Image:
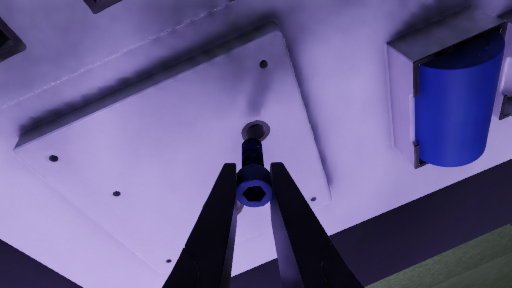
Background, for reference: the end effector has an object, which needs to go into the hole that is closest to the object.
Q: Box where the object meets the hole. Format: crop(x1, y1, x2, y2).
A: crop(210, 70, 340, 200)
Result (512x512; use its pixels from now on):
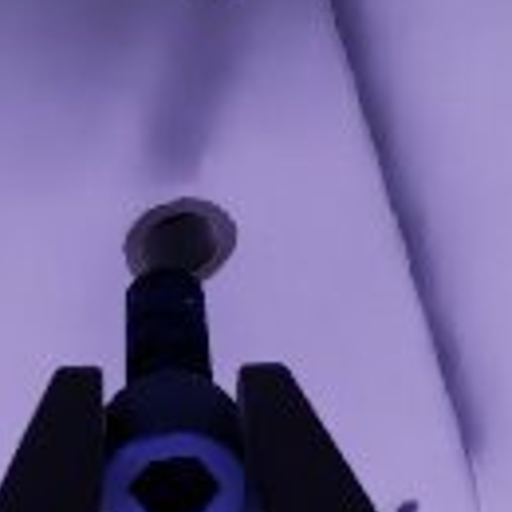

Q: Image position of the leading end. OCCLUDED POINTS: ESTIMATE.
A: (164, 297)

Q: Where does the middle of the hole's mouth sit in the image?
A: (180, 245)

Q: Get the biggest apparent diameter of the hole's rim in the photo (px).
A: 79 px

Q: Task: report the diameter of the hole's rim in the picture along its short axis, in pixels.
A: 61 px

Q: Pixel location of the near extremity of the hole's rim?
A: (169, 215)

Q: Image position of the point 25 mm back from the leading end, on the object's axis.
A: (167, 462)

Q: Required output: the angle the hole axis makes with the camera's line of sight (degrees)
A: 39°

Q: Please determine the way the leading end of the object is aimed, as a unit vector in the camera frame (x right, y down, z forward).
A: [-0.02, -0.56, 0.83]

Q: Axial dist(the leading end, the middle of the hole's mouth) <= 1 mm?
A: No

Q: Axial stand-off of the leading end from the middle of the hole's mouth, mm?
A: 14 mm

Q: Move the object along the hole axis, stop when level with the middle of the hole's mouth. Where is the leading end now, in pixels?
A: (137, 221)

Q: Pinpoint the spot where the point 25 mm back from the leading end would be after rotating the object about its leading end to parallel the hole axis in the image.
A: (229, 474)

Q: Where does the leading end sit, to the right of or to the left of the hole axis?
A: Left

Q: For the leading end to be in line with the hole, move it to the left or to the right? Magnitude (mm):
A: Right, 4 mm

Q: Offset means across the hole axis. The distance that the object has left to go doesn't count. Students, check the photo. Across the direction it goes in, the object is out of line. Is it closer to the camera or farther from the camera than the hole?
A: Closer

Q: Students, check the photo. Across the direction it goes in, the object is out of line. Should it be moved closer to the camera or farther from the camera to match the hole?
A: Farther

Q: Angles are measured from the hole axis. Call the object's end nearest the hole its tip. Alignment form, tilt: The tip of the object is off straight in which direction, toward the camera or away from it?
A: The tip is off straight by 8° away from the camera.

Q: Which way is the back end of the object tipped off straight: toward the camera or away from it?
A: The back end is tipped toward the camera.
